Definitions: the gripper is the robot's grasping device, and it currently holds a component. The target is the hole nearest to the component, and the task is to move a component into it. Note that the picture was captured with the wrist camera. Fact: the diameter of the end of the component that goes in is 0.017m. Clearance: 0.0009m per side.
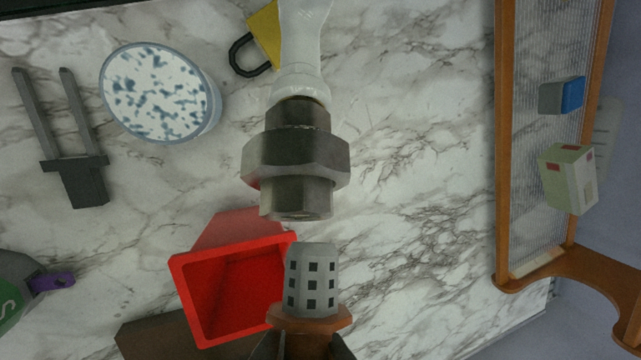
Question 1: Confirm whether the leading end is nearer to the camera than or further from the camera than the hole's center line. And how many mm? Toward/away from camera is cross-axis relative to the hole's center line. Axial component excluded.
Hard to tell from this view: probably between 7 mm nearer and 7 mm further. A closer look or another angle would help.
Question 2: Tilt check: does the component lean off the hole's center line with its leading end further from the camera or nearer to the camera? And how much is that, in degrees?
1° nearer
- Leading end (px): (312, 242)
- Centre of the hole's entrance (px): (297, 218)
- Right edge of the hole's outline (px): (323, 218)
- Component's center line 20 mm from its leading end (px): (309, 307)
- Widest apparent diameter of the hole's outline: 52 px
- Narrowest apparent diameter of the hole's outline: 6 px
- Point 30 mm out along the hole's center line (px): (297, 309)
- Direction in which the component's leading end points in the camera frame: [0.04, -0.96, 0.27]
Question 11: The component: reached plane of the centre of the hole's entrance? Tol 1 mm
No
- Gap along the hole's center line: 8 mm
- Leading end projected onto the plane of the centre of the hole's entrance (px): (312, 217)
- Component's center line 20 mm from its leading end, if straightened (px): (313, 307)
